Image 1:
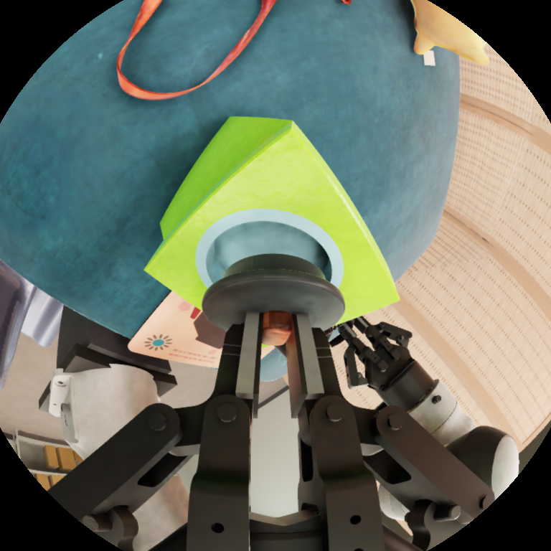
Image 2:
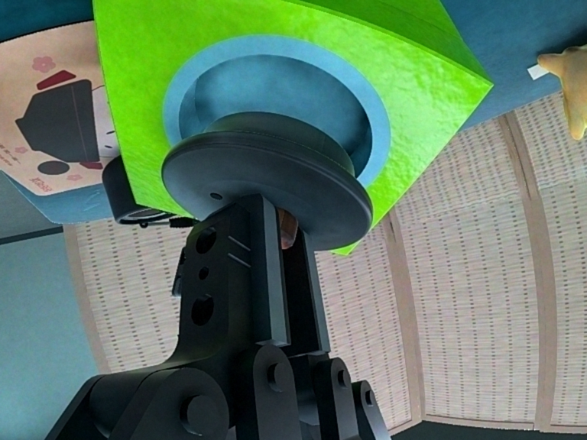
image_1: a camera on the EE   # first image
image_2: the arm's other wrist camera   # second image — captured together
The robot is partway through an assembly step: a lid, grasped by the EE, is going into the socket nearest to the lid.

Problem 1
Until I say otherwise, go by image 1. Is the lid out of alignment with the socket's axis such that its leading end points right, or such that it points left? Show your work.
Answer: Leading end at (273, 287)
20 mm back along its center line: (273, 327)
If it were straight, that would be at (269, 323)
The difference has a component of 4.5 px right
At about 2.39 px/mm, that's 4.5 / 2.39 = 1.9 mm
Its rear end leans asin(1.9 / 20) = 5° that way, so its leading end points left
Final answer: left

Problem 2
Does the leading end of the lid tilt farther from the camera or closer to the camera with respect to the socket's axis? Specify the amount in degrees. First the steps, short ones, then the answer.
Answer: If it were straight, the lid would be seen about 49° from end-on
It's seen about 58° from end-on
Its rear end leans 58 - 49 = 9° farther from the camera, so its leading end points closer to the camera
Final answer: 9° closer

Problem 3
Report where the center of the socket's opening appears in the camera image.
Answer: (267, 276)

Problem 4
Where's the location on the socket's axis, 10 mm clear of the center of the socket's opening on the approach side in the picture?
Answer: (265, 291)

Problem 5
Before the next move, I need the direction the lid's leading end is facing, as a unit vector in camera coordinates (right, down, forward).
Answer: [0.01, -0.82, 0.58]

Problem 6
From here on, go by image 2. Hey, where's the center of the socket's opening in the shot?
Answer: (271, 144)

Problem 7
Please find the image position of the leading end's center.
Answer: (275, 166)

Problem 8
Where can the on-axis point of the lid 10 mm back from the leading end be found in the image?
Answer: (267, 194)

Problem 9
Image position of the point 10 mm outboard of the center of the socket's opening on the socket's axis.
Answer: (265, 166)

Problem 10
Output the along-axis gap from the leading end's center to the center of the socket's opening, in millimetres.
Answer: 7.0

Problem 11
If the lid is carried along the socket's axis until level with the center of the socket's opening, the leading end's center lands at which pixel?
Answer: (278, 151)

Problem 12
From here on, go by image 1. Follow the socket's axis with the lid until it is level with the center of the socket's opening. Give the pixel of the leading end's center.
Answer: (274, 276)
